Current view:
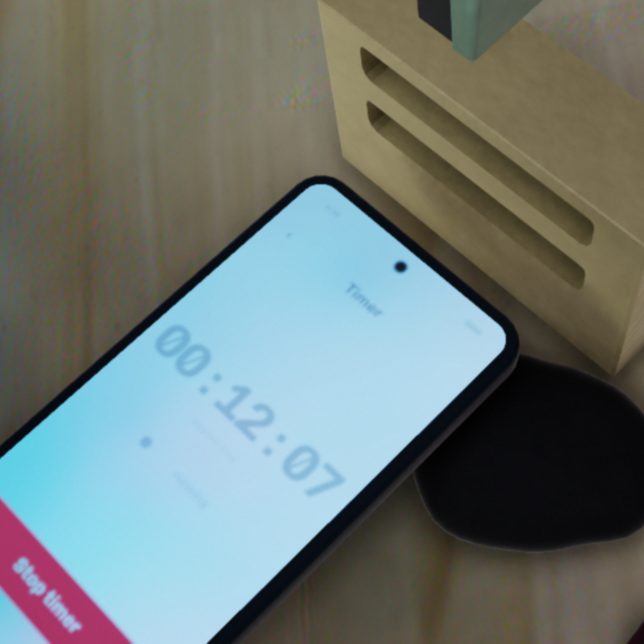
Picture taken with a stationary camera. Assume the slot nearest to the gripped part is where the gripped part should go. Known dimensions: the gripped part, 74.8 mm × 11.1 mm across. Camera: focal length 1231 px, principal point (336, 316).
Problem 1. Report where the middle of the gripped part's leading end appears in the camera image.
(423, 255)

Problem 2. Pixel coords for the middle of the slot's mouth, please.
(471, 193)

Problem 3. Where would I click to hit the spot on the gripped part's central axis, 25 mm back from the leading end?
(355, 319)

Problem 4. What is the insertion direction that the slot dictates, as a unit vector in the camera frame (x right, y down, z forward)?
[0.71, -0.66, 0.24]

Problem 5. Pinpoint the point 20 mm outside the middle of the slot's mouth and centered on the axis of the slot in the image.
(417, 242)

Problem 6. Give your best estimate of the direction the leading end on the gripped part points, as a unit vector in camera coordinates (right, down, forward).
[0.71, -0.66, 0.27]

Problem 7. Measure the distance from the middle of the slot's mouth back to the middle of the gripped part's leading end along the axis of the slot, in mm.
21.5

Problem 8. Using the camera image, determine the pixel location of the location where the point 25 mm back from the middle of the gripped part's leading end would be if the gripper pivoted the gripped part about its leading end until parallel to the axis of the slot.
(355, 319)

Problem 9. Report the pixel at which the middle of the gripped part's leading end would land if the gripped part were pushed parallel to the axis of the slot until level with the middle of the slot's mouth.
(481, 201)

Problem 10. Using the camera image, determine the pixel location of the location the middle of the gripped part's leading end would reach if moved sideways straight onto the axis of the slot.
(413, 246)

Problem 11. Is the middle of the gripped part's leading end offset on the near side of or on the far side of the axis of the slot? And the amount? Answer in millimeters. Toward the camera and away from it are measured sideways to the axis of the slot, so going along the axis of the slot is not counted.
1.2 mm to the near side

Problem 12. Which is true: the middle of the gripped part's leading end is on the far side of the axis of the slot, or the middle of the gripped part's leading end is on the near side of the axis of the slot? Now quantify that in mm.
1.2 mm to the near side

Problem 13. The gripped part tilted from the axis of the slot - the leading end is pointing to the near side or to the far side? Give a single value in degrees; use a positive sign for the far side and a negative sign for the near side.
+1.4

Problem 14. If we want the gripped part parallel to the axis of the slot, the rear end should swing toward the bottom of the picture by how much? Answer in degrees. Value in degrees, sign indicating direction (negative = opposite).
0.0

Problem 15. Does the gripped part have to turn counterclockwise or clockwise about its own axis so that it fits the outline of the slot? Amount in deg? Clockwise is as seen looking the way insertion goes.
1.3 deg counterclockwise
